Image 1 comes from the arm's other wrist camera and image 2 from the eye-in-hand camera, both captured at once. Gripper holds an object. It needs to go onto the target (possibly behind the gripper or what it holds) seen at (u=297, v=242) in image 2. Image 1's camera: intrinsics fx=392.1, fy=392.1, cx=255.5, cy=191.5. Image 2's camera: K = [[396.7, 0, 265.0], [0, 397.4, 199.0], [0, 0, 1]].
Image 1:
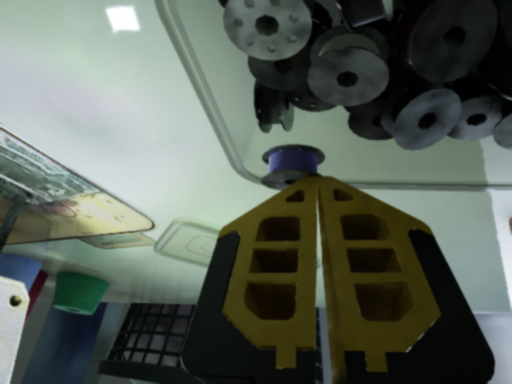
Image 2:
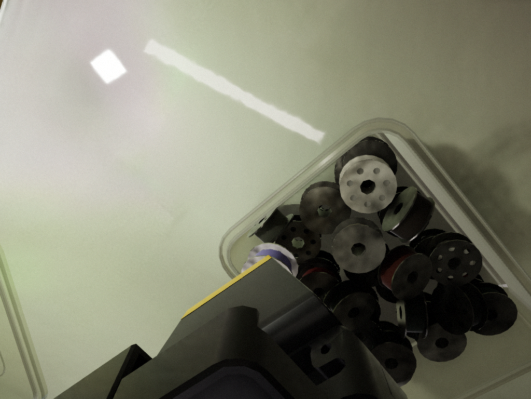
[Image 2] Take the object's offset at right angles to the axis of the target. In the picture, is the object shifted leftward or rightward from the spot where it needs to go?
It's shifted leftward.
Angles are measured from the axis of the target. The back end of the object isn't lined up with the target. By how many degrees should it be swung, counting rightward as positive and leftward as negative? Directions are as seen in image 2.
+5°
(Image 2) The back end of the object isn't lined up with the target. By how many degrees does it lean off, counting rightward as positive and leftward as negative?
-5°
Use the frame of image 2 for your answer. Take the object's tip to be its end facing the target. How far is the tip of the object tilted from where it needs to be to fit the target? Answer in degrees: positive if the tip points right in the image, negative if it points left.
+5°
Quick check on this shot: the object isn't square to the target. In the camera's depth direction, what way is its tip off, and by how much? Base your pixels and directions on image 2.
Toward the camera, 12°
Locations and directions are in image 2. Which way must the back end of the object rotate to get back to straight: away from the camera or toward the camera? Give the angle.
Toward the camera, 12°
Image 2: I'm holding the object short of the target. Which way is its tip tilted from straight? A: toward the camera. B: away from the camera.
A
